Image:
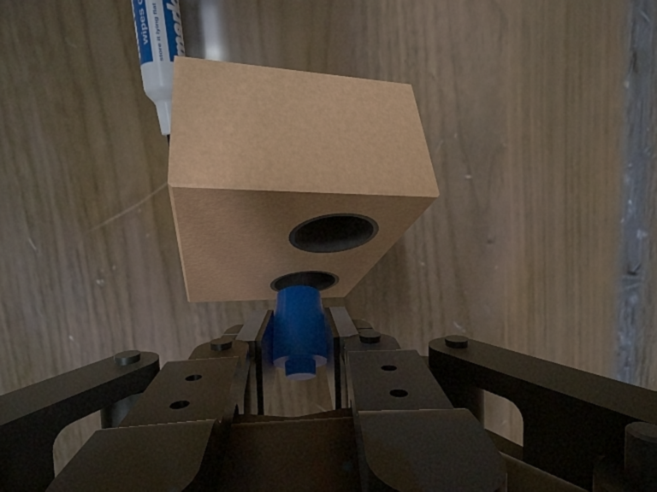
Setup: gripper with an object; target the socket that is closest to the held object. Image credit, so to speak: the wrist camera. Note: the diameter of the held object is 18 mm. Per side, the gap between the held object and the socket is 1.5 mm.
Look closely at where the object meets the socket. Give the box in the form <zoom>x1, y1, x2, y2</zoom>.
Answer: <zoom>210, 240, 370, 400</zoom>
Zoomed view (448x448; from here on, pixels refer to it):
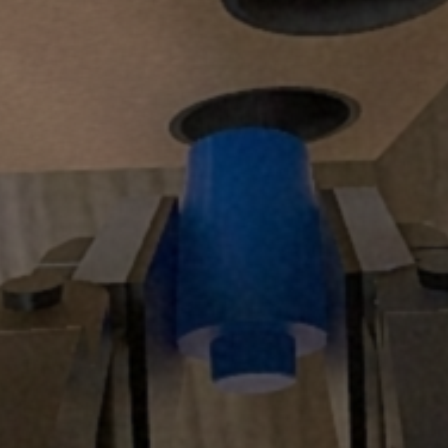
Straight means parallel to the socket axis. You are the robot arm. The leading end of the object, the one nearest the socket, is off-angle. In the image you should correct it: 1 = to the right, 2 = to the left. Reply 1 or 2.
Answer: 2
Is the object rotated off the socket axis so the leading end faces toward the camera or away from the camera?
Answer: Away
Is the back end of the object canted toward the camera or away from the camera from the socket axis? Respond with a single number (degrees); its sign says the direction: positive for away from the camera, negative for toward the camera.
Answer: -7
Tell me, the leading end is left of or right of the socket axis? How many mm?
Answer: Left, 2.5 mm
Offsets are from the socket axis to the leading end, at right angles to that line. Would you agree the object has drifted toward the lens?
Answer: No
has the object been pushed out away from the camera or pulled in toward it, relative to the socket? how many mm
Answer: pushed out away from the camera, 3.6 mm
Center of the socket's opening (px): [265, 121]
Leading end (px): [248, 153]
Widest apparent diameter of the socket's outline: 171 px
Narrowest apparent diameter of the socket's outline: 55 px
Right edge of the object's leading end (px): [309, 150]
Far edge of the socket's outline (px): [267, 147]
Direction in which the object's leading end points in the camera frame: [-0.06, -0.85, 0.52]
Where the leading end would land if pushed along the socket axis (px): [246, 132]
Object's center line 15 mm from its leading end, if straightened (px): [258, 273]
